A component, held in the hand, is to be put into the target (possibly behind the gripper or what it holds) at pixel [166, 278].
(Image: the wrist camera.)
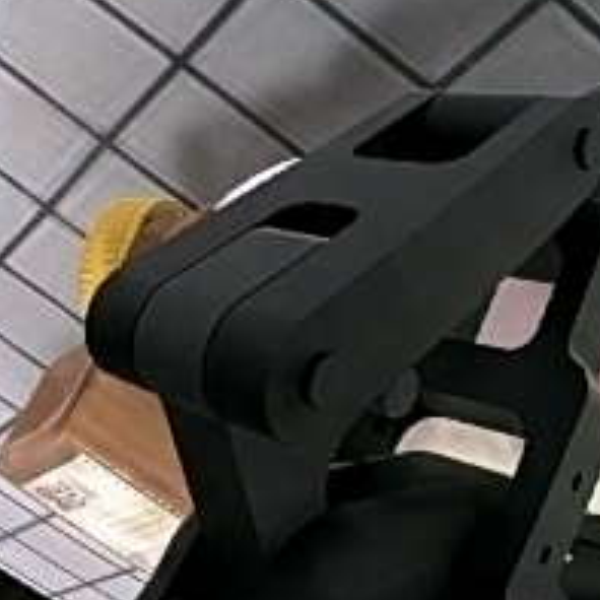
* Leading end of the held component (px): [170, 286]
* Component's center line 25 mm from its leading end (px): [253, 299]
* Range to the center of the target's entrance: 24.8 cm
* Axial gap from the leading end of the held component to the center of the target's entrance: 7 mm
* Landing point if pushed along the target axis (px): [144, 284]
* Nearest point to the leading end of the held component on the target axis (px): [191, 279]
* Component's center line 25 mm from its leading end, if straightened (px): [271, 291]
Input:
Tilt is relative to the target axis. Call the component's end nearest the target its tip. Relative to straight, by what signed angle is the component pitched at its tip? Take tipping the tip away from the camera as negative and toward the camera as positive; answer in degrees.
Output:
-17°
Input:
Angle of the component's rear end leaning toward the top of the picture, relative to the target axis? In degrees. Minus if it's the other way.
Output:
-4
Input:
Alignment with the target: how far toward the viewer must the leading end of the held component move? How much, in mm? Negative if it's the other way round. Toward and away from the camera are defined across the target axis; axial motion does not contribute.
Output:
-11
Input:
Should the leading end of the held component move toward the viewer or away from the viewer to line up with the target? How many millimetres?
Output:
Away, 11 mm
